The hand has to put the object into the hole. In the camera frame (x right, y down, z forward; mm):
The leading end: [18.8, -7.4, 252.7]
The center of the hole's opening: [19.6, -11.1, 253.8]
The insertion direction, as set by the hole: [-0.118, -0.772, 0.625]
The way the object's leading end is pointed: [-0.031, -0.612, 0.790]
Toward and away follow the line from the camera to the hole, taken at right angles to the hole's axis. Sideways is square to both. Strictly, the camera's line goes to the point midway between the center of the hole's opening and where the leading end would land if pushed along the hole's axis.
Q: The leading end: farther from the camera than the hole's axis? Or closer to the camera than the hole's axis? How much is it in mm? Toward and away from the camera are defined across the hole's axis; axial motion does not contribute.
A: farther, 1.2 mm

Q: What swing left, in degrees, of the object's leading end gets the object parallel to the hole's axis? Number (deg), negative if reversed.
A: +2.1

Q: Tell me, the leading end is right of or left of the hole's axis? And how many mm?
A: left, 1.5 mm

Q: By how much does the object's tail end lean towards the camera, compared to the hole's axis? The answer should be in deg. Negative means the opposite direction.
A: +14.0
